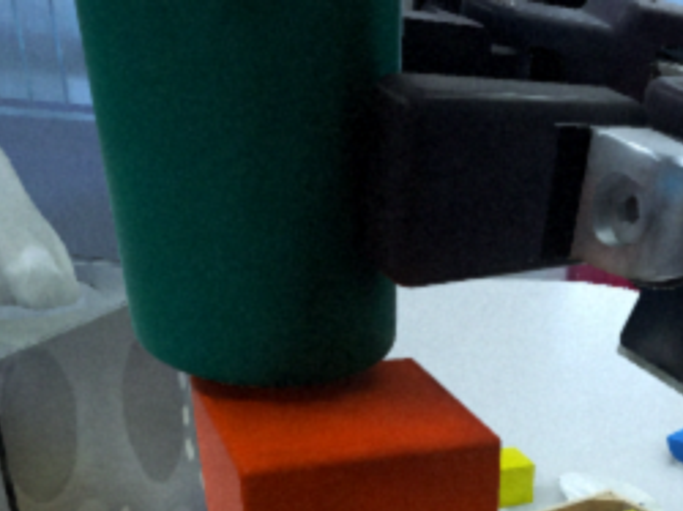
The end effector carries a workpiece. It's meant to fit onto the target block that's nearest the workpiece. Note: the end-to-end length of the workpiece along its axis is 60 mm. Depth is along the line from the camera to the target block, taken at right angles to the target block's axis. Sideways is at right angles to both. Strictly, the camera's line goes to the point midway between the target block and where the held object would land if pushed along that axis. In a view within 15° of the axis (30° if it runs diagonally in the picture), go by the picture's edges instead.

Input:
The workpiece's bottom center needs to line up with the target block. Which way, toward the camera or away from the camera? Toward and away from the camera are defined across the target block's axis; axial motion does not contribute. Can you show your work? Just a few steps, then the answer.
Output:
Bottom at (272, 332), target block at (342, 401)
Gap along the axis ≈ 3.5 mm
Pushed straight on, it lands at (274, 358)
Its miss has a component of 42.1 px away from the camera
Scale that way ≈ 2.75 px/mm
Offset = 42.1 / 2.75 = 15.3 mm
Final answer: toward
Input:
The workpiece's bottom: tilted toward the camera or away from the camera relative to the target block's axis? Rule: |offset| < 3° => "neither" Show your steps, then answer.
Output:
If it were straight, the workpiece would be seen about 73° from end-on
It's seen about 64° from end-on
Its upper end leans 73 - 64 = 9° toward the camera, so its bottom points away from the camera
Final answer: away
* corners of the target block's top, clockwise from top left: (185, 368), (413, 354), (506, 436), (239, 468)
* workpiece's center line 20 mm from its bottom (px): (259, 174)
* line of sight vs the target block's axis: 69°
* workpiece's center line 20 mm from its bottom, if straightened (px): (258, 167)
